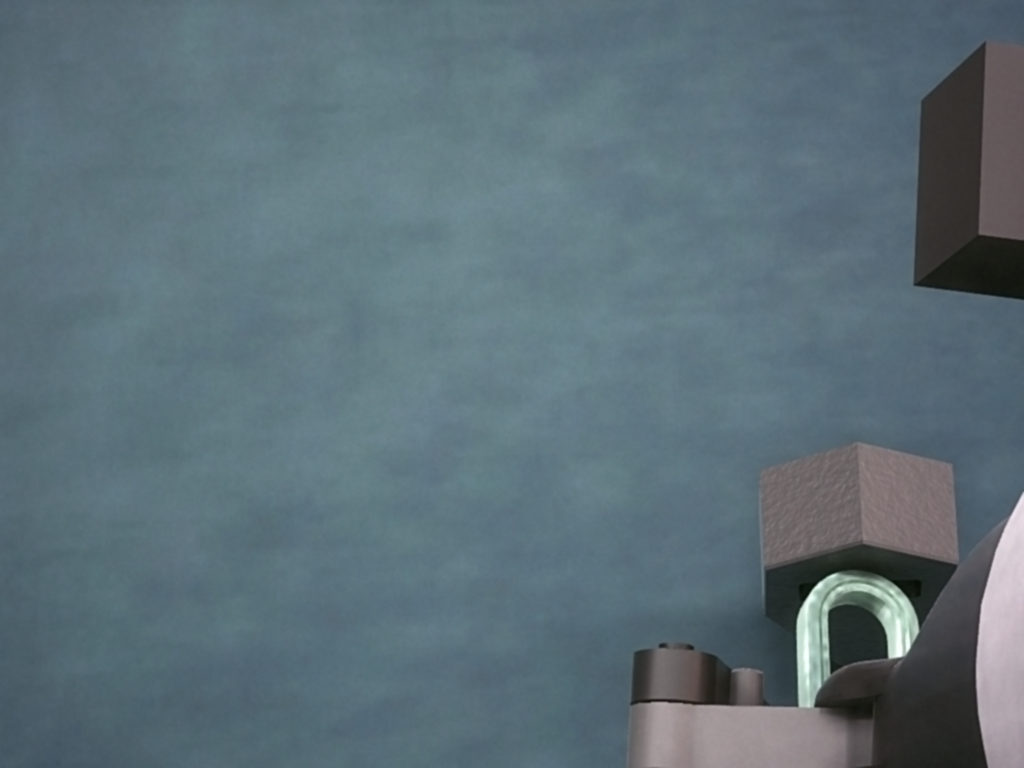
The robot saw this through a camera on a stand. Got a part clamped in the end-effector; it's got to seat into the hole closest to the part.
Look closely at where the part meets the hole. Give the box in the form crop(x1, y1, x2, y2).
crop(770, 480, 1000, 710)
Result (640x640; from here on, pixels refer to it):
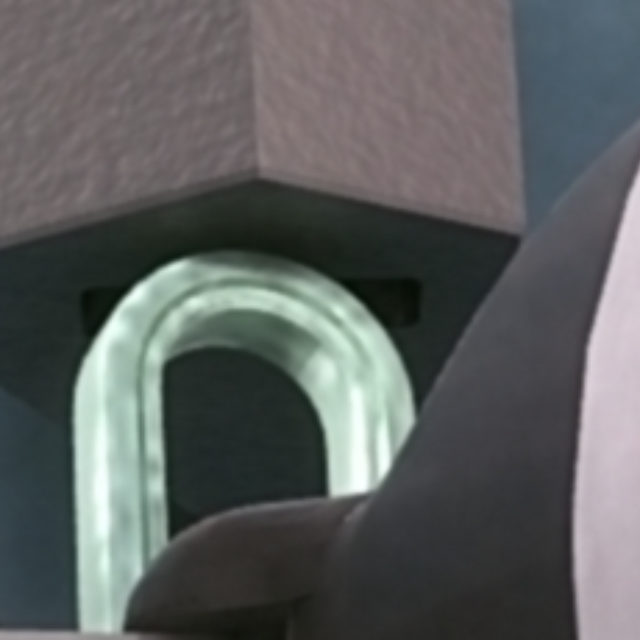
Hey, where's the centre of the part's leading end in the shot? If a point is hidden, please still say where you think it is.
(236,270)
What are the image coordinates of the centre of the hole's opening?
(250,307)
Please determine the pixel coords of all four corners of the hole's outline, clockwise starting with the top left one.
(80,287), (423,276), (418,328), (79,338)
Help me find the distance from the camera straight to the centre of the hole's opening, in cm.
66.3 cm
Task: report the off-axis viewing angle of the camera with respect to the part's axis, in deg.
63°
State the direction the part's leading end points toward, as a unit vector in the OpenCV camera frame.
[0.00, -0.86, 0.50]
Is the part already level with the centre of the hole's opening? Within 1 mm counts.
yes
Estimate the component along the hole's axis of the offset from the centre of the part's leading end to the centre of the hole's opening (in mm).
0.3 mm
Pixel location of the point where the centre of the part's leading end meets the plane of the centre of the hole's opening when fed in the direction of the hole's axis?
(236,265)
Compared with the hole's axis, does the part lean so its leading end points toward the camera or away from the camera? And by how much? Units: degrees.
away, 2°
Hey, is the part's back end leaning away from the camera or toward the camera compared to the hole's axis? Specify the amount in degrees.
toward, 2°
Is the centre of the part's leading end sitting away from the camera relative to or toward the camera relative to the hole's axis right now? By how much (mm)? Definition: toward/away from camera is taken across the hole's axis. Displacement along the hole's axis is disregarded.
toward, 6.3 mm
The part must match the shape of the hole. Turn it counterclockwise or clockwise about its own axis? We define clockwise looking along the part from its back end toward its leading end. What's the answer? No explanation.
counterclockwise
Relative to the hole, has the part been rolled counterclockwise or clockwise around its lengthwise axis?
clockwise
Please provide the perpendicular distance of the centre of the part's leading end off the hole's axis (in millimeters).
6.3 mm
